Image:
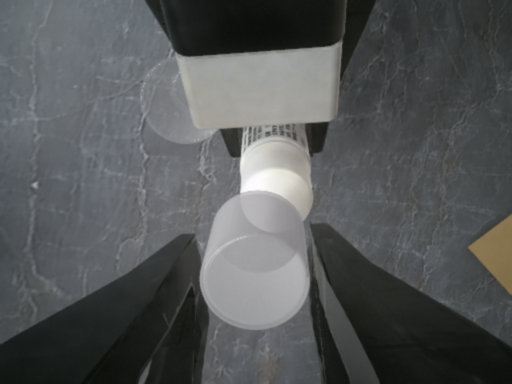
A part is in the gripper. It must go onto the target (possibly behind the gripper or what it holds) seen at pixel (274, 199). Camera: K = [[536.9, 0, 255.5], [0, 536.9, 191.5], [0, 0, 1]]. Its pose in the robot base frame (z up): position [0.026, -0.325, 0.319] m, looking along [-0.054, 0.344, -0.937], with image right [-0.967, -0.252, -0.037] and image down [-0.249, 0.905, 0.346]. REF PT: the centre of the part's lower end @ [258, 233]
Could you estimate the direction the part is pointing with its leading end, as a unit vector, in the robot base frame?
[0.00, 0.01, -1.00]

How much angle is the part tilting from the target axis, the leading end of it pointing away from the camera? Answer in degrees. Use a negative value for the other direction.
0

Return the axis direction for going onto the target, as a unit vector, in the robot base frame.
[0.00, 0.00, -1.00]

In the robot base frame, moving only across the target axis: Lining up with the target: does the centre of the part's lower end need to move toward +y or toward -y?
-y

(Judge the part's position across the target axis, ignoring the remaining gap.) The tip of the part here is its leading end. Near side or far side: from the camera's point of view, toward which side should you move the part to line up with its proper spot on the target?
Near side

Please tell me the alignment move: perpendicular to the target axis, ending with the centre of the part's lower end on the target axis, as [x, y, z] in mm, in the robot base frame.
[-3.6, -3.1, 0.0]

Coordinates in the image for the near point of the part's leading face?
[260, 190]

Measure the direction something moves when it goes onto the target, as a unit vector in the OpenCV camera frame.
[0.04, -0.35, 0.94]

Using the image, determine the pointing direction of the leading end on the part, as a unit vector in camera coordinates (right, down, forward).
[0.03, -0.34, 0.94]

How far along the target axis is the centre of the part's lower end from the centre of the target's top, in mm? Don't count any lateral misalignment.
20.9 mm

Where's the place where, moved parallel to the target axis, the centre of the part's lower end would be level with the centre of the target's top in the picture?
[260, 205]

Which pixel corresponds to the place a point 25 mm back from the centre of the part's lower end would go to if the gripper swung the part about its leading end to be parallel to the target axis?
[254, 279]
